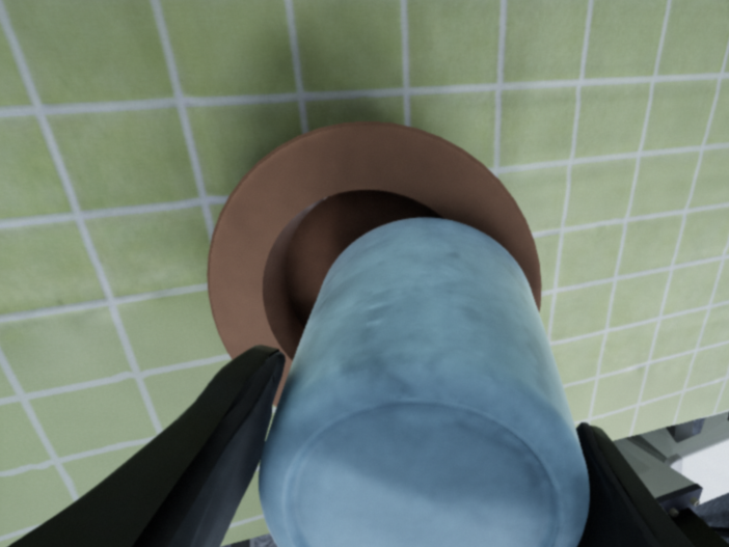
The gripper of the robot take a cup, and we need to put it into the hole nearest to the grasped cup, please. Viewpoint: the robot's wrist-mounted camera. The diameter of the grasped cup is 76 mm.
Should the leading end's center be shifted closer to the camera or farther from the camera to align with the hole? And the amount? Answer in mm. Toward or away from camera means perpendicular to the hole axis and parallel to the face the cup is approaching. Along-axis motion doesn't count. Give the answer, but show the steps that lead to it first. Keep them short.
Leading end at (424, 325), hole at (369, 301)
Gap along the axis ≈ 2.8 mm
Pushed straight in, it lands at (424, 322)
Its miss has a component of 9.7 px farther from the camera
Scale that way ≈ 2.63 px/mm
Offset = 9.7 / 2.63 = 3.7 mm
Final answer: closer, 3.7 mm
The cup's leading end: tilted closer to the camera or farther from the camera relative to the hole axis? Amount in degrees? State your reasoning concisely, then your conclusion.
If it were straight, the cup would be seen about 22° from end-on
It's seen about 23° from end-on
Its rear end leans 23 - 22 = 1° farther from the camera, so its leading end points closer to the camera
Final answer: closer, 1°
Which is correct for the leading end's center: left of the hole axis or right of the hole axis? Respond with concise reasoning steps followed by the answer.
Leading end at (424, 325), hole at (369, 301)
Gap along the axis ≈ 2.8 mm
Pushed straight in, it lands at (424, 322)
Its miss has a component of 57.1 px right
Scale that way ≈ 2.81 px/mm
Offset = 57.1 / 2.81 = 20.3 mm
Final answer: right
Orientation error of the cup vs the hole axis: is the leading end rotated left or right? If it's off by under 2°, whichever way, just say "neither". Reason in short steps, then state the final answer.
Leading end at (424, 325)
50 mm back along its center line: (421, 406)
If it were straight, that would be at (421, 405)
The difference has a component of 0.1 px left
At about 4.2 px/mm, that's 0.1 / 4.2 = 0.0 mm
Its rear end leans asin(0.0 / 50) = 0° that way
Final answer: neither
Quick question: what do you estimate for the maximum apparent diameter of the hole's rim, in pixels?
220 px
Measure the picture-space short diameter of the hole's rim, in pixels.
204 px
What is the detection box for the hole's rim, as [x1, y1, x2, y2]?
[262, 189, 480, 396]
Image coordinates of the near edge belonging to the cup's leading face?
(448, 218)
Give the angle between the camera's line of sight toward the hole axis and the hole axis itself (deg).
21°
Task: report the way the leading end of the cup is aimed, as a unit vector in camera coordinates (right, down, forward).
[0.07, -0.32, 0.95]
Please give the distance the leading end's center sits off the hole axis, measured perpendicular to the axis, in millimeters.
20.7 mm
